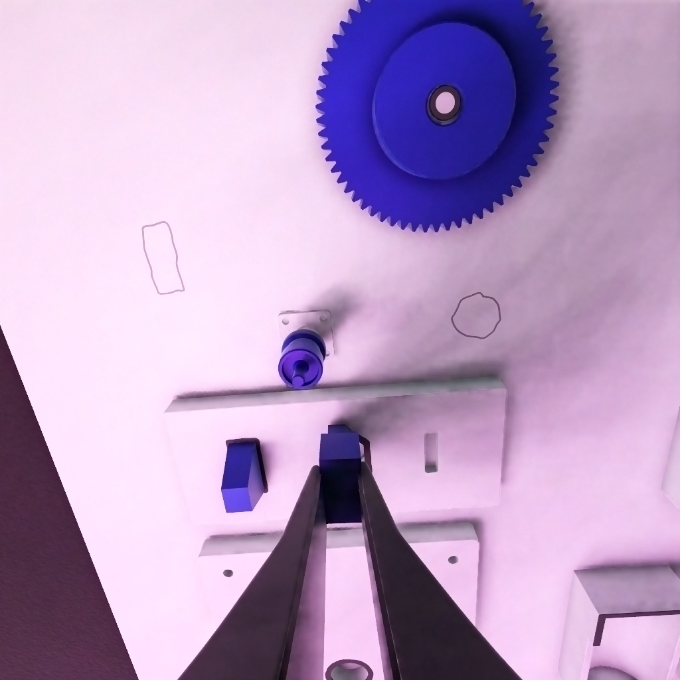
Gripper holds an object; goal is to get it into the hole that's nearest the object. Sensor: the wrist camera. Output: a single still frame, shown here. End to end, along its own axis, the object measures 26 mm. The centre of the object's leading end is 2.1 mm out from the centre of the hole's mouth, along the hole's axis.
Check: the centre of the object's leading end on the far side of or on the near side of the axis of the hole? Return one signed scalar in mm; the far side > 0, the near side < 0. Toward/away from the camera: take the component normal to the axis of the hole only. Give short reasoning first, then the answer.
Leading end at (340, 446), hole at (351, 459)
Gap along the axis ≈ 2.1 mm
Pushed straight in, it lands at (340, 442)
Its miss has a component of 16.9 px to the near side
Scale that way ≈ 2.37 px/mm
Offset = 16.9 / 2.37 = 7.1 mm
Answer: -7.1
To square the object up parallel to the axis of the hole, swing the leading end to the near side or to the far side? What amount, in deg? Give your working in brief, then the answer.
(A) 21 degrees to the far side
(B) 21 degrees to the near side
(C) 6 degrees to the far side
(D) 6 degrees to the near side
If it were straight, the object would be seen about 35° from end-on
It's seen about 29° from end-on
Its back end leans 35 - 29 = 6° to the near side, so its leading end points to the far side
Answer: D
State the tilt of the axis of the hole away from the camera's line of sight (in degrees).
37 degrees
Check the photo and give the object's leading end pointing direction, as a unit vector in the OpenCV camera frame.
[-0.01, -0.26, 0.97]
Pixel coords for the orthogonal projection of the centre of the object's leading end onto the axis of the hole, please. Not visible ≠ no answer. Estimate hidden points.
(351, 463)
